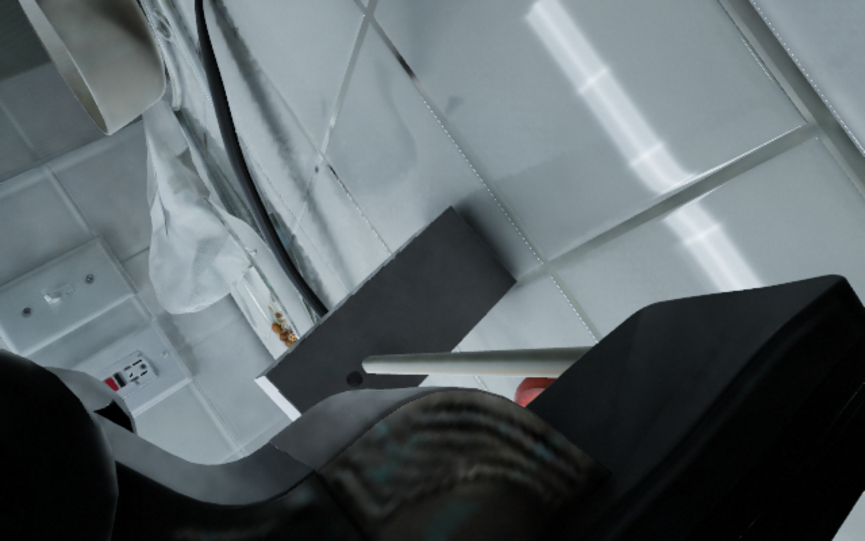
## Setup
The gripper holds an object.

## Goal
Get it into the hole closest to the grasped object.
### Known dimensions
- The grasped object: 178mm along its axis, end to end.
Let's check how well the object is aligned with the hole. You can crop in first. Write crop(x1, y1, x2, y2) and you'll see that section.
crop(290, 300, 430, 440)
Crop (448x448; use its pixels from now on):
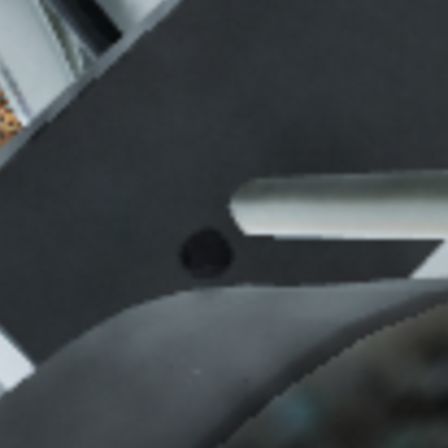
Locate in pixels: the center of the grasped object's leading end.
(256, 206)
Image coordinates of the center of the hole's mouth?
(206, 255)
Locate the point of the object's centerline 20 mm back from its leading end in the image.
(327, 205)
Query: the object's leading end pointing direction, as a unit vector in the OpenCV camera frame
[-0.36, 0.14, 0.92]
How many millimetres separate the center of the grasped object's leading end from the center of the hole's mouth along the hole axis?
Hard to tell when looking along the axis: about 28 to 50 mm. A look from the side would settle it.
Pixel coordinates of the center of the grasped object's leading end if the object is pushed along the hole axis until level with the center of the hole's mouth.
(175, 223)
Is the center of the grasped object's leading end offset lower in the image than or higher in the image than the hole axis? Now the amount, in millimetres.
3 mm higher
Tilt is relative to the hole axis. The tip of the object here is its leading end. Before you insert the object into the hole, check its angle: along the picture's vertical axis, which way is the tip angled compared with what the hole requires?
Up
